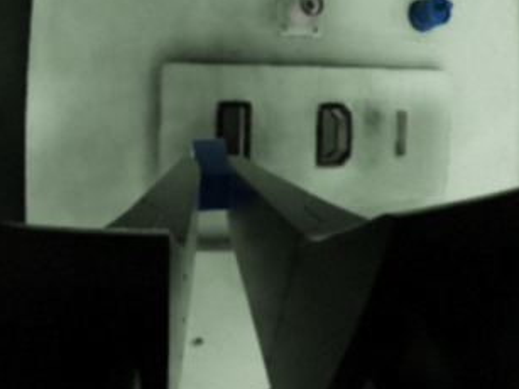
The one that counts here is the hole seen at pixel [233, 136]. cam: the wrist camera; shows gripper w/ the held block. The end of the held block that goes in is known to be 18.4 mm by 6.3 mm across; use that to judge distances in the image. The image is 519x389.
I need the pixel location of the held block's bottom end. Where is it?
(204, 165)
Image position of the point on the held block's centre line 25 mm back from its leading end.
(213, 190)
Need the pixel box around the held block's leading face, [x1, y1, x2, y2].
[194, 136, 214, 193]
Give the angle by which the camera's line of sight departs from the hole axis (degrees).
10°
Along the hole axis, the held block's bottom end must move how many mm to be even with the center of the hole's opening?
Unclear when looking along the axis: probably 0 to 13 mm. A look from the side would settle it.
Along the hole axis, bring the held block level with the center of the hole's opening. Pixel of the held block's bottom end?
(202, 161)
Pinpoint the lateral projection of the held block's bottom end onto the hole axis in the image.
(237, 138)
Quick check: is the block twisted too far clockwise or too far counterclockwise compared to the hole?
counterclockwise
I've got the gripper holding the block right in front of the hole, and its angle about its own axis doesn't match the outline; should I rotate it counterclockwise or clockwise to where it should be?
Rotate it 3° clockwise.
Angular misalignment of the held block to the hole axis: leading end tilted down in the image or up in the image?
up
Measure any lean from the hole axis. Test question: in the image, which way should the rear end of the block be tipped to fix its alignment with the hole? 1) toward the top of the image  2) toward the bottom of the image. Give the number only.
1
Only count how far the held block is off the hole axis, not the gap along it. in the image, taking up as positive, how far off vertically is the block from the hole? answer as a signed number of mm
-8.3 mm
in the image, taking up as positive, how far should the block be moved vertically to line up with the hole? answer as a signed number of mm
+8.3 mm
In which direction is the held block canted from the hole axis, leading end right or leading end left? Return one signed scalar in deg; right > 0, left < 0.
-1
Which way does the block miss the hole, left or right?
left
